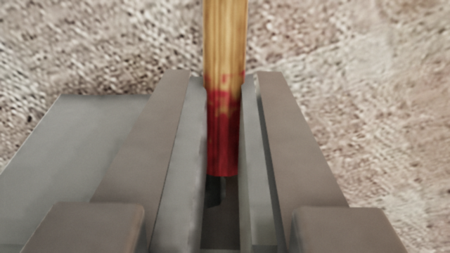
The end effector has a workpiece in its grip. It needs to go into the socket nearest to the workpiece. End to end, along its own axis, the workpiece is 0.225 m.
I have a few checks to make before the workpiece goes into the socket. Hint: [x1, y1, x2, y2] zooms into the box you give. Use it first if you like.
[120, 10, 340, 230]
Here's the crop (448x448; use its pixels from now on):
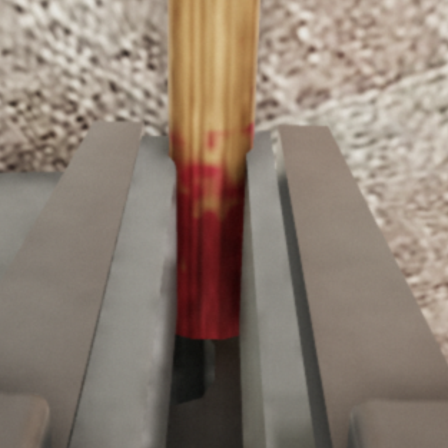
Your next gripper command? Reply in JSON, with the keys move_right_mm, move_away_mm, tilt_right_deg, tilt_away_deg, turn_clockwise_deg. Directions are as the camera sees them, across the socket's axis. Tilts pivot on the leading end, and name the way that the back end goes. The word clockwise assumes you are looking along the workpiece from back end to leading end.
{"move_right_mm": -5.0, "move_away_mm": -1.6, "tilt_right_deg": -1, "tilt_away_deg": 1, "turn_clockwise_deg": 0}
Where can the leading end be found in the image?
(207, 324)
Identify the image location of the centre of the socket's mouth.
(150, 361)
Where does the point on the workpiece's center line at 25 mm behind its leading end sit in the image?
(213, 50)
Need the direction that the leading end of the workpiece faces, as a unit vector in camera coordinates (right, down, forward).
[-0.02, 0.84, 0.54]
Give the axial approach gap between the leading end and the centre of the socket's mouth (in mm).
2.8 mm
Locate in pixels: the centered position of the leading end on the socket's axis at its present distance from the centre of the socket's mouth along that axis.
(149, 336)
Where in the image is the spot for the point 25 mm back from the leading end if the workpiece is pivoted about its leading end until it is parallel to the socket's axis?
(208, 47)
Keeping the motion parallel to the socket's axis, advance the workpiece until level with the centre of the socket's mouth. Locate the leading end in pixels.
(207, 349)
